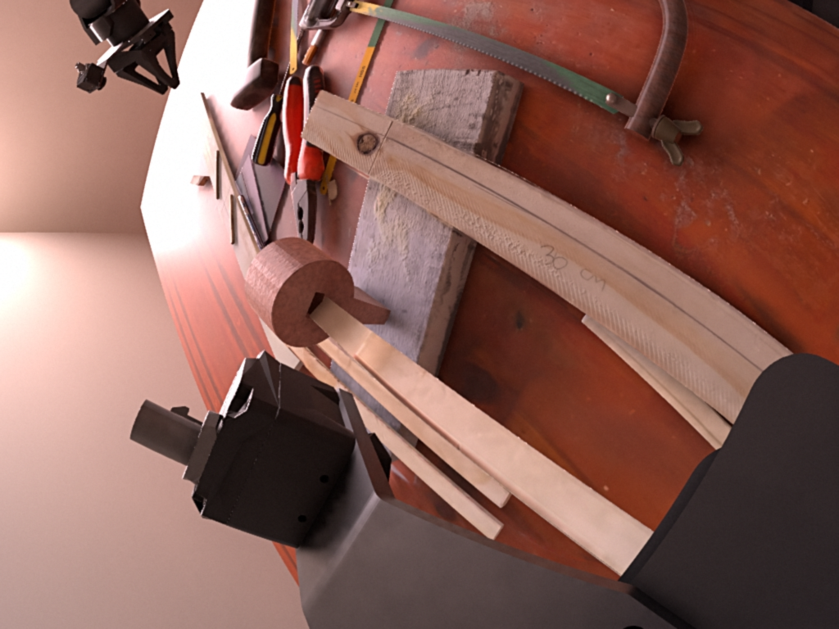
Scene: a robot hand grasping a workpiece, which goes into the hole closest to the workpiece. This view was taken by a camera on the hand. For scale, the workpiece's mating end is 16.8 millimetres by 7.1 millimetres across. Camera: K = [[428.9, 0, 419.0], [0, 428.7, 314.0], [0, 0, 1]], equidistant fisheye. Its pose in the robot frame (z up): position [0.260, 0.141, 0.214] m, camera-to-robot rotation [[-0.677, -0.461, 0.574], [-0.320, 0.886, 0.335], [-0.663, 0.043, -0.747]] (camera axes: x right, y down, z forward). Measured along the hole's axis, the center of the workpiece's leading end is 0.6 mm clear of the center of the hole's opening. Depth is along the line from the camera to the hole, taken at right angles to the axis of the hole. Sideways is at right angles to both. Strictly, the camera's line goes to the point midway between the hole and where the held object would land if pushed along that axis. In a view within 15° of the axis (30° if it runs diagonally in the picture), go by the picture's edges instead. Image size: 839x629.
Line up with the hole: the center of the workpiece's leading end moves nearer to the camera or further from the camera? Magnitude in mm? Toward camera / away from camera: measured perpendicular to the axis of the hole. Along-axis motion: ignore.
Nearer, 4.3 mm
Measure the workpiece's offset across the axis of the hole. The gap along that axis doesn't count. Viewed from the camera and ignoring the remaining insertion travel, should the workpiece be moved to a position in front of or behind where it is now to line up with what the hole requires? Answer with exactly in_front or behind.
in_front
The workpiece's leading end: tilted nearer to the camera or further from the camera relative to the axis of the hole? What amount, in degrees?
Further, 11°
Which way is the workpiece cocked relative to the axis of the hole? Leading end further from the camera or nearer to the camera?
Further
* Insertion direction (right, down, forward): [-0.68, -0.46, 0.57]
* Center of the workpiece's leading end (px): x=320, y=308
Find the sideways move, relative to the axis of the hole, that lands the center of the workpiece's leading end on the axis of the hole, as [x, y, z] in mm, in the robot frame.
[0.0, -2.0, 3.9]
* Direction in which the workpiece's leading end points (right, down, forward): [-0.60, -0.36, 0.72]
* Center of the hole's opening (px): x=315, y=305
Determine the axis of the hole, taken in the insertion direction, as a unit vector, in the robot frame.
[1.00, 0.00, 0.00]
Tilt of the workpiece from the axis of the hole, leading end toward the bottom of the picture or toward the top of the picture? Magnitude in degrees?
0°
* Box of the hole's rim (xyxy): [305, 292, 324, 319]
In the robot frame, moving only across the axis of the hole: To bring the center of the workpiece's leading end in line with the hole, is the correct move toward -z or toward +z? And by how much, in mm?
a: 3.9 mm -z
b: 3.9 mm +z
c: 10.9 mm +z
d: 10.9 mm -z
b
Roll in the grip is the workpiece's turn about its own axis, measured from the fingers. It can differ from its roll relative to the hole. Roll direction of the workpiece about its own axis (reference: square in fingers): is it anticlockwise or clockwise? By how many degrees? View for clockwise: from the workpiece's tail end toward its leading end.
Clockwise, 19°
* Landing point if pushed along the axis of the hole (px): x=319, y=308
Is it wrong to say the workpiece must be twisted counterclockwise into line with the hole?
No
